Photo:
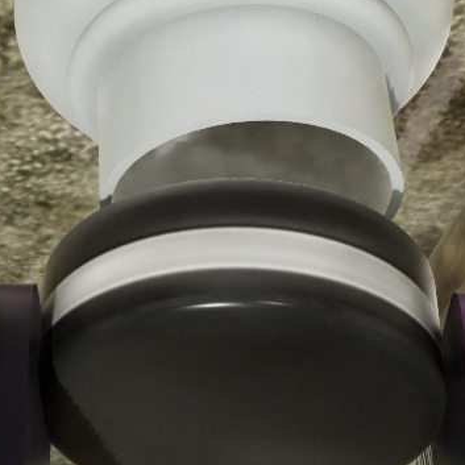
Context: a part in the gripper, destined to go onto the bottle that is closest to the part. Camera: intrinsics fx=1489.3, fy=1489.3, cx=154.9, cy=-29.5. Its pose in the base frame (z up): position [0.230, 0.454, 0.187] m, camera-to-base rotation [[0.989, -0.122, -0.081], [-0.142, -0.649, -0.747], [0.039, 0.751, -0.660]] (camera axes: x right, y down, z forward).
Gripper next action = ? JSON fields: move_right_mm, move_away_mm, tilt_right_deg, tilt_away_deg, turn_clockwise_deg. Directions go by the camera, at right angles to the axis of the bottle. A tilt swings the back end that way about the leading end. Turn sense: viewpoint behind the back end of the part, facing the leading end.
{"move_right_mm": 2.2, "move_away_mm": -3.9, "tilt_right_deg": 4, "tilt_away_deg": 4, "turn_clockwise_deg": 0}
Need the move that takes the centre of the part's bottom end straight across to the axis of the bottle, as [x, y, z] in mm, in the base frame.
[2.4, 3.8, 0.0]
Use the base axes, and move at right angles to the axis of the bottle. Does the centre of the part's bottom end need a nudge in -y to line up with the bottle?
no
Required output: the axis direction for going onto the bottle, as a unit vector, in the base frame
[0.00, 0.00, -1.00]
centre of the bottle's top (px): (250, 202)
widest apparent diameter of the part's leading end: 391 px
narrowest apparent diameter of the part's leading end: 215 px
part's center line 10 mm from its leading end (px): (237, 380)
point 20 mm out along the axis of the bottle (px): (267, 382)
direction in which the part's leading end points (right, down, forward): [0.03, -0.71, 0.70]
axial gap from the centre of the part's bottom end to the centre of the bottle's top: 8.1 mm
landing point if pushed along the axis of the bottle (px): (231, 224)
